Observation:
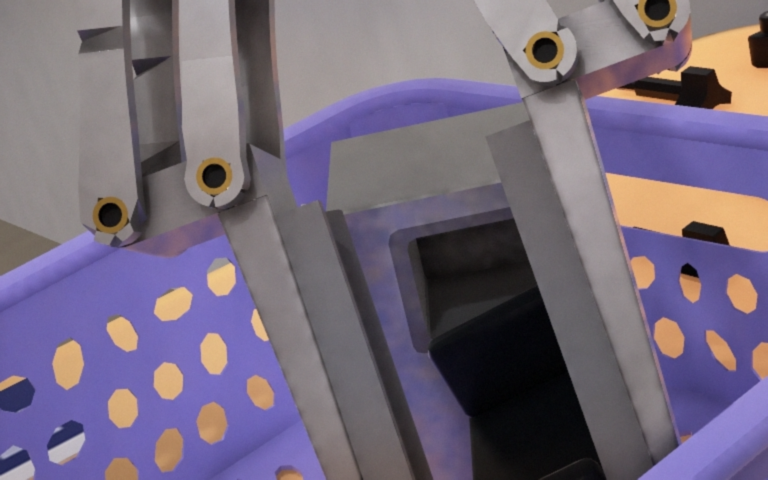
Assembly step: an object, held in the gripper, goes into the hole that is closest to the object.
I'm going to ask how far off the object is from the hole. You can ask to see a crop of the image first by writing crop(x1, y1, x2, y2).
crop(260, 80, 660, 480)
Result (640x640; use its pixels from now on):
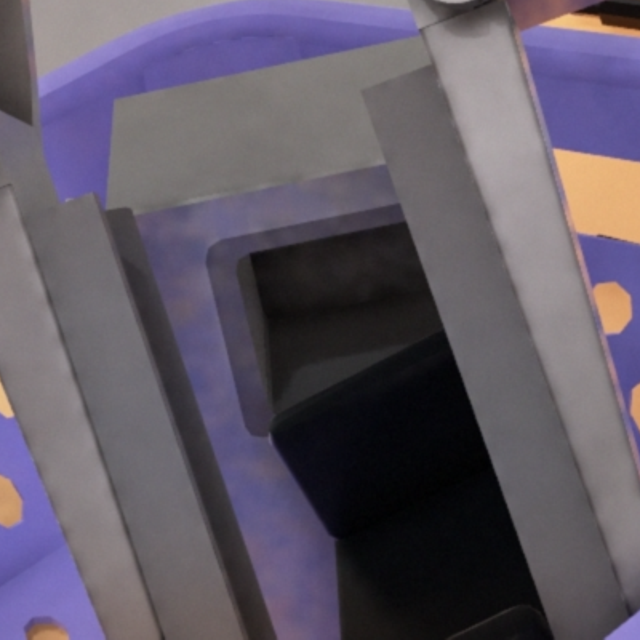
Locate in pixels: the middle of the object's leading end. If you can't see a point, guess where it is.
[412, 430]
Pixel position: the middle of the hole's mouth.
[372, 313]
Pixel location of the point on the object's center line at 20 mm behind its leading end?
[421, 507]
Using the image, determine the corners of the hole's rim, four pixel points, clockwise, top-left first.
[232, 256], [478, 206], [511, 370], [270, 417]
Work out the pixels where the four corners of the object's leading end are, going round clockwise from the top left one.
[263, 414], [478, 305], [560, 445], [348, 550]
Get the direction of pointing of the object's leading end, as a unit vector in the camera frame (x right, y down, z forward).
[0.02, -0.39, 0.92]
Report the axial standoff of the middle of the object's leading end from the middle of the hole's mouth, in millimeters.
7.0
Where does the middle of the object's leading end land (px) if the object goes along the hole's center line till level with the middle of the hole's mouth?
[408, 405]
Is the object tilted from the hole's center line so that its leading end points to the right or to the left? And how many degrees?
0.9° right
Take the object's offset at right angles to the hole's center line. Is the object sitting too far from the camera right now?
Yes
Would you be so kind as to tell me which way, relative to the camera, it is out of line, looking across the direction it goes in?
Away from the camera
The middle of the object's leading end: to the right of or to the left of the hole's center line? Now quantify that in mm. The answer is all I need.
2.7 mm right
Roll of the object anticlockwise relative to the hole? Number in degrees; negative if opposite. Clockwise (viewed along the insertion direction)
+17.5
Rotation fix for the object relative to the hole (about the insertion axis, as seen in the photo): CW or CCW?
CW
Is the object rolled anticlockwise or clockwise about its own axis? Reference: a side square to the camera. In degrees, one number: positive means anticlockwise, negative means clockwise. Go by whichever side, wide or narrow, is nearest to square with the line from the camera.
+22.1
